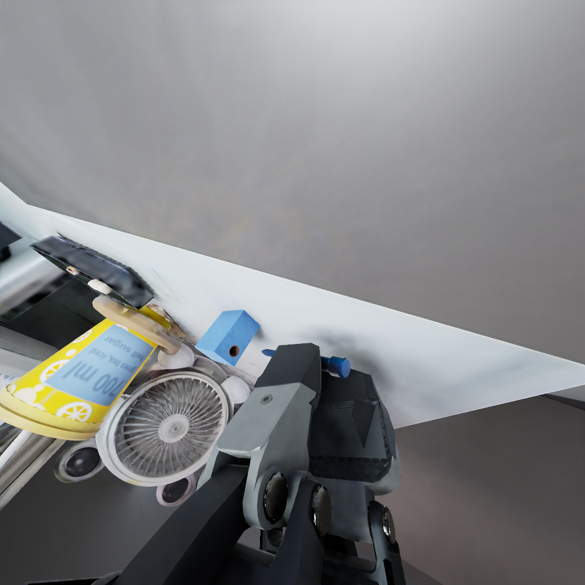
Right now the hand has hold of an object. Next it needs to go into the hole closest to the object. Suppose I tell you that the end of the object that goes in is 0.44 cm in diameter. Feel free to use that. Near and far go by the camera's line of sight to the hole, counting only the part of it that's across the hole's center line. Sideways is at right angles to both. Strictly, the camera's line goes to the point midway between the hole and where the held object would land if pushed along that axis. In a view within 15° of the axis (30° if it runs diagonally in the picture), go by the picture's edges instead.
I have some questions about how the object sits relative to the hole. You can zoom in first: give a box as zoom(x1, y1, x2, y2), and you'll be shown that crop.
zoom(200, 300, 300, 400)
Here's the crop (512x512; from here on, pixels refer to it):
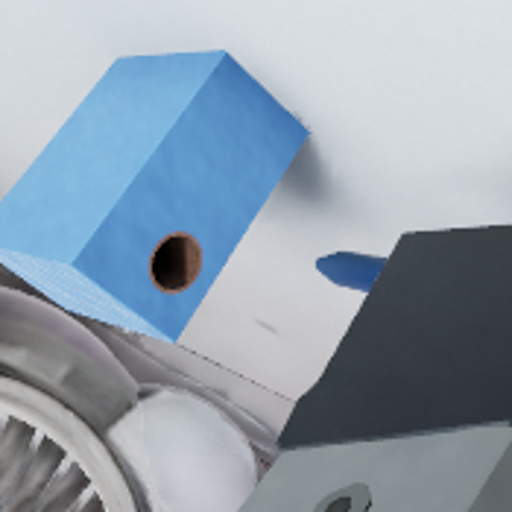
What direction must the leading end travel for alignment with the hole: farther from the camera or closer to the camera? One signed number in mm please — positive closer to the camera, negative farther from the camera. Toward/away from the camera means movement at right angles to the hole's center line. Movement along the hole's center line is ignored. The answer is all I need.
1.5
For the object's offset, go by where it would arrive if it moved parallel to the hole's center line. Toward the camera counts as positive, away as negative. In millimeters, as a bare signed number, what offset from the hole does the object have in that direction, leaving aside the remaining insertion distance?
-1.5
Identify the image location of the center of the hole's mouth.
(176, 262)
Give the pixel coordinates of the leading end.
(320, 263)
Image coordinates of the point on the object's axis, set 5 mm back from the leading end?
(347, 269)
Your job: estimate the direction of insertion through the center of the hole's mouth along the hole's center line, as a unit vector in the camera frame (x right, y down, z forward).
[-0.72, 0.10, 0.69]
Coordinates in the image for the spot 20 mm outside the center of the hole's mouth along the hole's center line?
(260, 280)
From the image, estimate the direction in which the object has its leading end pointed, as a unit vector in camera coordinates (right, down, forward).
[-0.72, 0.08, 0.69]
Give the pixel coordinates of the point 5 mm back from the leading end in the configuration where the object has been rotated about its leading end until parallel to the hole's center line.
(347, 268)
